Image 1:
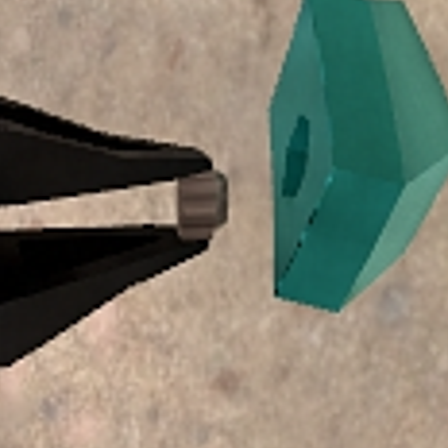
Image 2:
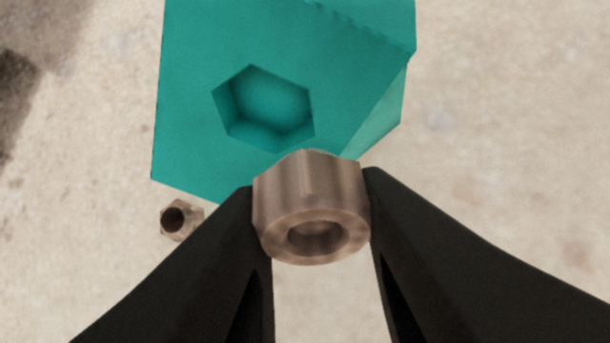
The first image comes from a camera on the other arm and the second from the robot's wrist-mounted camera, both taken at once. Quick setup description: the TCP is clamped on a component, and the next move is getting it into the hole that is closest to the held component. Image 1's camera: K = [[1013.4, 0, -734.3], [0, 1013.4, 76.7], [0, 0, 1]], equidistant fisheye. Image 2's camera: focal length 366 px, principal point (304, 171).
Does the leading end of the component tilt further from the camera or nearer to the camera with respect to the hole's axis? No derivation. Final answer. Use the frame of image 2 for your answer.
Further

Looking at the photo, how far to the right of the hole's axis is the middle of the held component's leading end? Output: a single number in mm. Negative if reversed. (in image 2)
12.9

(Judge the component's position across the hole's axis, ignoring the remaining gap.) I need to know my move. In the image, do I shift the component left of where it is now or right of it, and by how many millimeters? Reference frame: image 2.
Left of it, 12.9 mm

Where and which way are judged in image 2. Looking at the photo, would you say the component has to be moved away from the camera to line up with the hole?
Yes
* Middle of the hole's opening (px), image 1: (296, 160)
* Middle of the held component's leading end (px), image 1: (226, 199)
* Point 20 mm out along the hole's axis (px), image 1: (237, 146)
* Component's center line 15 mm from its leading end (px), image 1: (179, 201)
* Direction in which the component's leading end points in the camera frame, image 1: [0.68, -0.07, -0.73]
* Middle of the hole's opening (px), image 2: (264, 114)
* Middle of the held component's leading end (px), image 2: (307, 171)
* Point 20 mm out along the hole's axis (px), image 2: (240, 174)
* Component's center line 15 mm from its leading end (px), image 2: (315, 237)
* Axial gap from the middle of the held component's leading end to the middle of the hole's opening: 20.1 mm
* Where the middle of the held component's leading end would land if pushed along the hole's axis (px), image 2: (323, 107)
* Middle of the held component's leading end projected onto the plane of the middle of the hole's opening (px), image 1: (284, 213)

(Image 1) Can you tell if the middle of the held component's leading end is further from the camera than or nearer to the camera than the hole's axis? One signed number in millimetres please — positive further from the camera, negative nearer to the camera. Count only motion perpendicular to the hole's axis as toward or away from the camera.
1.2

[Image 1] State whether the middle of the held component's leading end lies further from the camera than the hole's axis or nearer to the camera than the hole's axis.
Further

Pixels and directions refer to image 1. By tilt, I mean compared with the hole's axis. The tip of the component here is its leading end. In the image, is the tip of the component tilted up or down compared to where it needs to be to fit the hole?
up
